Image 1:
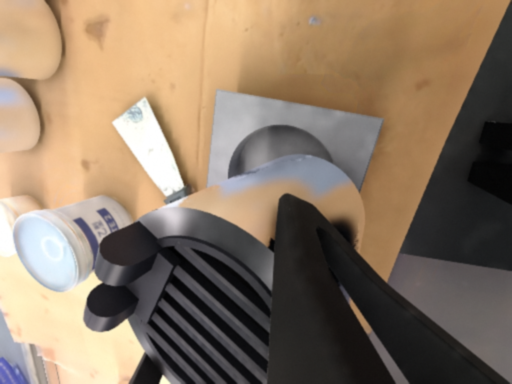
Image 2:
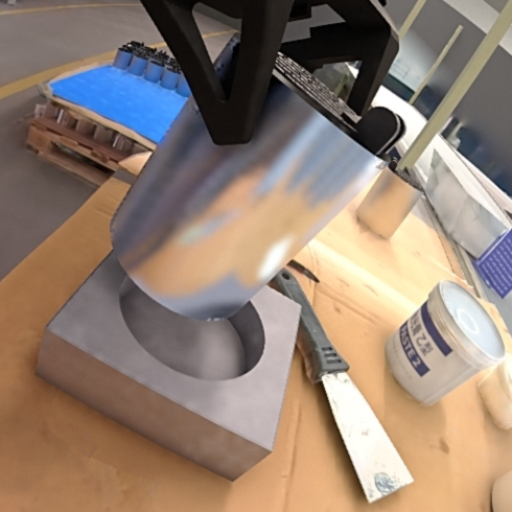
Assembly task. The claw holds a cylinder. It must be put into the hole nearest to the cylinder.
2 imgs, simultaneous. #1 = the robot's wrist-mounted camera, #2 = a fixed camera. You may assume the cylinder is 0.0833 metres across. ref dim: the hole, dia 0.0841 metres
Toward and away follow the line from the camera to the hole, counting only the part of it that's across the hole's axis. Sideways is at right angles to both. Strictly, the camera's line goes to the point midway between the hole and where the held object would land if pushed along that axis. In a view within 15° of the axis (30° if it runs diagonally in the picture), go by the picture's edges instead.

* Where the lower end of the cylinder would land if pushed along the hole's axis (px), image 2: (169, 279)
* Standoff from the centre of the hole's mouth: 0.019 m
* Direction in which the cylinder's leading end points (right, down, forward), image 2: [-0.54, 0.57, 0.62]

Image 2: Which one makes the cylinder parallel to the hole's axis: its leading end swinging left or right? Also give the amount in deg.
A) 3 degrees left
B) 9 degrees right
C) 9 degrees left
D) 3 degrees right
B
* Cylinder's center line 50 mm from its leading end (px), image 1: (272, 247)
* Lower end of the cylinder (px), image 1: (299, 214)
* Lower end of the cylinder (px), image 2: (181, 255)
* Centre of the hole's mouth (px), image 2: (196, 313)
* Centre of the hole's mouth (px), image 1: (279, 181)
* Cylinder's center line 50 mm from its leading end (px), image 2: (237, 187)
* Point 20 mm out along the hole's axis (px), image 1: (273, 189)
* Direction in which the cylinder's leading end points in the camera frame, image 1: [0.44, -0.27, 0.86]
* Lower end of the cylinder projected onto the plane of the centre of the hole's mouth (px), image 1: (302, 205)

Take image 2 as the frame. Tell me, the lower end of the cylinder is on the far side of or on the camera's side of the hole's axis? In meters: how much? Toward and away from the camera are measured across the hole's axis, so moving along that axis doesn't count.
Far side, 0.013 m

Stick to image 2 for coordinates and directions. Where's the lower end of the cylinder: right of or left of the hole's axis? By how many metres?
Left, 0.022 m

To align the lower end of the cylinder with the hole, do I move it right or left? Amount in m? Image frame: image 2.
Right, 0.022 m
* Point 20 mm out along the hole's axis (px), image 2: (211, 287)
